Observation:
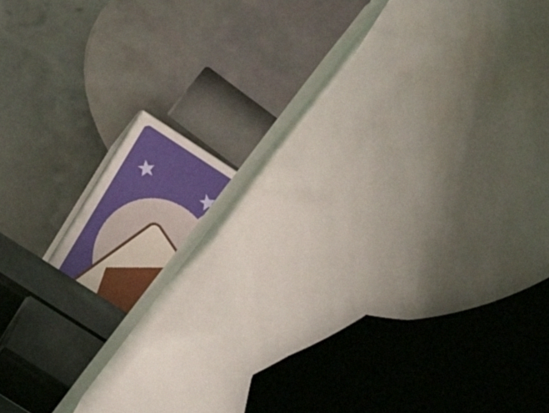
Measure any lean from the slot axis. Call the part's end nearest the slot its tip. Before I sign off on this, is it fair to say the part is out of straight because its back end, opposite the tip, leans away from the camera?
Yes
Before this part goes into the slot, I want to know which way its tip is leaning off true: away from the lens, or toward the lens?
Toward the lens
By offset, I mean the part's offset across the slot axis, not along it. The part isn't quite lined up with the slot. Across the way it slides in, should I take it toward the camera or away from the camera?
toward
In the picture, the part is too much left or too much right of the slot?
Too much left
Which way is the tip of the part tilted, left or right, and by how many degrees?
Left, 4.0 degrees
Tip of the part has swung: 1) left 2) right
1
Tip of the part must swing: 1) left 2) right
2
